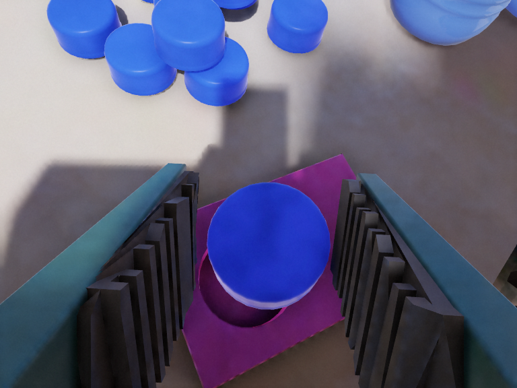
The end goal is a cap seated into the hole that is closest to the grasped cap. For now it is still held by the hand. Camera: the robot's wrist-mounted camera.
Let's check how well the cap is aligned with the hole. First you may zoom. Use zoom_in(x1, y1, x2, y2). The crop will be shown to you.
zoom_in(160, 130, 400, 370)
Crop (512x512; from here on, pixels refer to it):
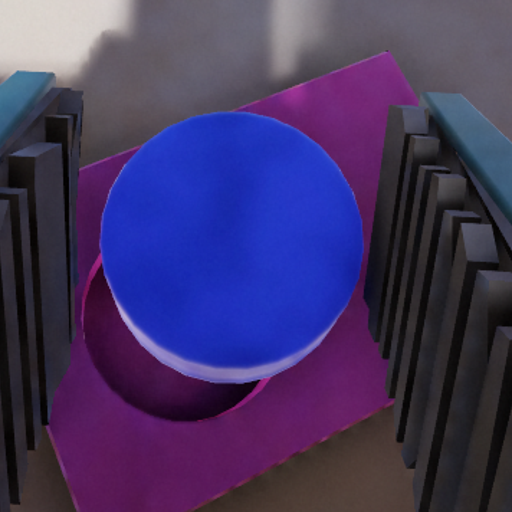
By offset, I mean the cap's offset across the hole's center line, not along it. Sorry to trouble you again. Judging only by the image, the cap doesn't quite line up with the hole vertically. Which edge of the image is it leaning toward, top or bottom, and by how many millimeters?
Top, 2 mm
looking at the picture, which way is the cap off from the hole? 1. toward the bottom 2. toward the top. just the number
2
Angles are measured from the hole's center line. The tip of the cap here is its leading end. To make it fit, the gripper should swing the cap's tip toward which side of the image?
Left
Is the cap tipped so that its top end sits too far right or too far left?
left
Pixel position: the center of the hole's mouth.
(187, 309)
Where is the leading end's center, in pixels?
(228, 258)
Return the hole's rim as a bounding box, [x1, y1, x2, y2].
[81, 208, 290, 421]
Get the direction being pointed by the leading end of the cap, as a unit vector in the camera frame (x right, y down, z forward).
[0.00, 0.39, 0.92]
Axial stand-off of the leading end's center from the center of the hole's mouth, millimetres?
Hard to tell when looking along the axis: roughly 17 to 30 mm. A side view would help.
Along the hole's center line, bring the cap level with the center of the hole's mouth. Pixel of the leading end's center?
(202, 295)
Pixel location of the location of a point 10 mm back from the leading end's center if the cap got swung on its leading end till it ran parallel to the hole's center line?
(242, 238)
